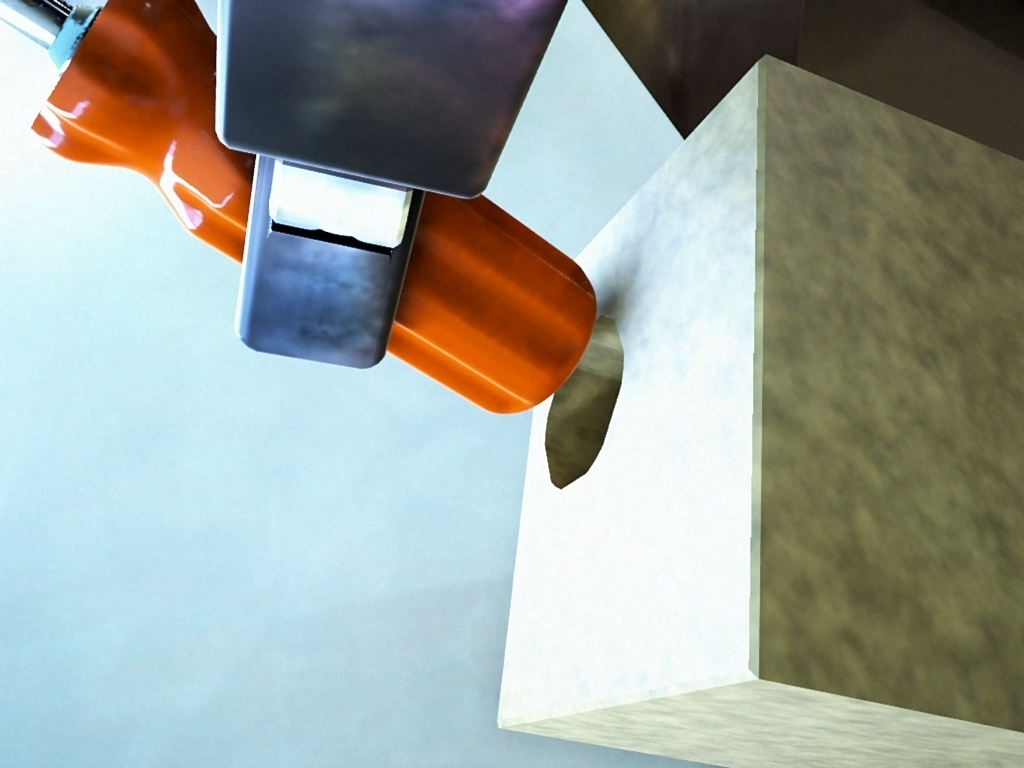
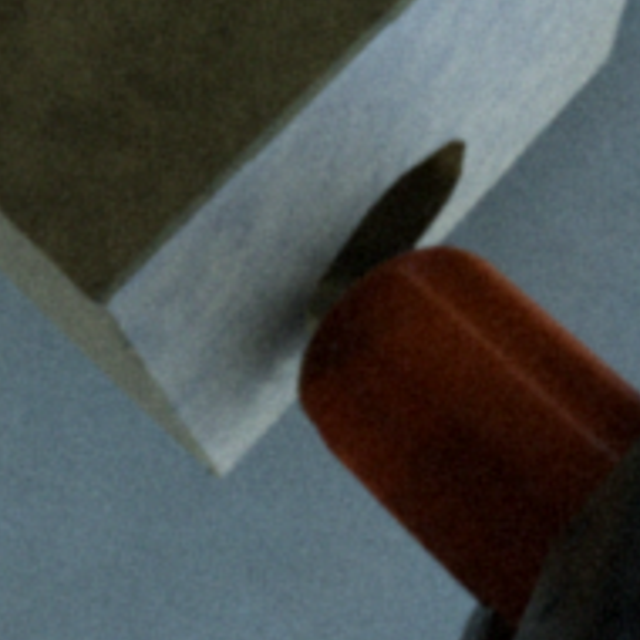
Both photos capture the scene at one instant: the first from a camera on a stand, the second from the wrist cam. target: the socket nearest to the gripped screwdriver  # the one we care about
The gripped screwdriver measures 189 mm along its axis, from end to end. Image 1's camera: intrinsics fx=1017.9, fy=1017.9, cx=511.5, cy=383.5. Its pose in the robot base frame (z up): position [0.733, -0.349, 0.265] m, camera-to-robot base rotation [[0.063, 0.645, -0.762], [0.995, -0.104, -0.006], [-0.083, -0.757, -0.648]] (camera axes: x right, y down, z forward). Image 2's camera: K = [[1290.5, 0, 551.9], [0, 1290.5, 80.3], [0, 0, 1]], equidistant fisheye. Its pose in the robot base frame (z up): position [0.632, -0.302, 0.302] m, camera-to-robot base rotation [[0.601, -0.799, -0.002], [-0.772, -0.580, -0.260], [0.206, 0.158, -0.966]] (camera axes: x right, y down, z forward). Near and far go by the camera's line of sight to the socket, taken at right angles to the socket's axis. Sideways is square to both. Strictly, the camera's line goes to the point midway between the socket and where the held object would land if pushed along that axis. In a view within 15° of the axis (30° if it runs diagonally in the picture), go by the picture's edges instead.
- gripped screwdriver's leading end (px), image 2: [377, 326]
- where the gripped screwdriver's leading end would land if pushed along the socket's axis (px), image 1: [581, 359]
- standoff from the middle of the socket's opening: 6 mm
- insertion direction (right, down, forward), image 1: [0.92, 0.26, 0.29]
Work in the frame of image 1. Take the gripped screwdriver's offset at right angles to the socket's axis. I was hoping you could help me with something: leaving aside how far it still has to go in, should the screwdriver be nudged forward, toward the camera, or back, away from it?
forward
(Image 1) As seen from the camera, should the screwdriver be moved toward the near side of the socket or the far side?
near
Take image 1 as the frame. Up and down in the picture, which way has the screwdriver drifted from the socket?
Up
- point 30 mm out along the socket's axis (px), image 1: [413, 354]
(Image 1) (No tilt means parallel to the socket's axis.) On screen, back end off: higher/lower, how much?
Higher, 15°
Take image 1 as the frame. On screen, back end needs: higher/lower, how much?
Lower, 15°
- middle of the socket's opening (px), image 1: [581, 401]
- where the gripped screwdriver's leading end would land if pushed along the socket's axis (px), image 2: [339, 295]
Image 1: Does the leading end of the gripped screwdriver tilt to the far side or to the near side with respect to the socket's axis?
far side
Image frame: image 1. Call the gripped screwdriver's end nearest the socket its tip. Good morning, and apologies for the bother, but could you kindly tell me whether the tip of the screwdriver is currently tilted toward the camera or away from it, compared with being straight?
Away
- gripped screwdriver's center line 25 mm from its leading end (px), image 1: [436, 275]
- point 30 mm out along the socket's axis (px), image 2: [580, 394]
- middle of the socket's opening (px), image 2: [387, 239]
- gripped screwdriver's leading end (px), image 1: [549, 349]
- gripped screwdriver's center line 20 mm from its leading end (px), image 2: [488, 433]
